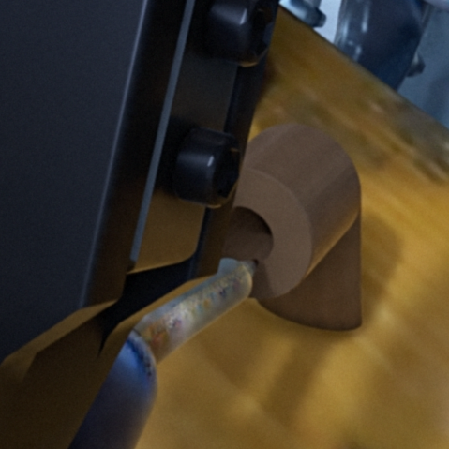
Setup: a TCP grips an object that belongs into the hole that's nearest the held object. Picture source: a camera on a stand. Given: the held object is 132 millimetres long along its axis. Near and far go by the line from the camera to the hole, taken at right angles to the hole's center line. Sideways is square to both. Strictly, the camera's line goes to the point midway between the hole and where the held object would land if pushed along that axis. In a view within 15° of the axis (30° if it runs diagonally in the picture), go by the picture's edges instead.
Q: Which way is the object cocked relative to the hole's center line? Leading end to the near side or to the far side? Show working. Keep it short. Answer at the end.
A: If it were straight, the object would be seen about 36° from end-on
It's seen about 30° from end-on
Its back end leans 36 - 30 = 6° to the near side, so its leading end points to the far side
Final answer: Far side
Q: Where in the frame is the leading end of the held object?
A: (255, 261)
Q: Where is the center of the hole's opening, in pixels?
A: (245, 235)
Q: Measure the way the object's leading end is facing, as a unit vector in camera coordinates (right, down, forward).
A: [0.19, -0.28, 0.94]
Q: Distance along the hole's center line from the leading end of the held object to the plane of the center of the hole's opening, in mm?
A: 2.2 mm
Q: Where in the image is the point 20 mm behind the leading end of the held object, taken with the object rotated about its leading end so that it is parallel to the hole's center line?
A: (190, 325)
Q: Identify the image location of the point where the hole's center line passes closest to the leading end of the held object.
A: (238, 241)
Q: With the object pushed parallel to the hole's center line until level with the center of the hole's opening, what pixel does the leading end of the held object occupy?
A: (261, 255)
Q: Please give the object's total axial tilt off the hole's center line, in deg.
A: 7
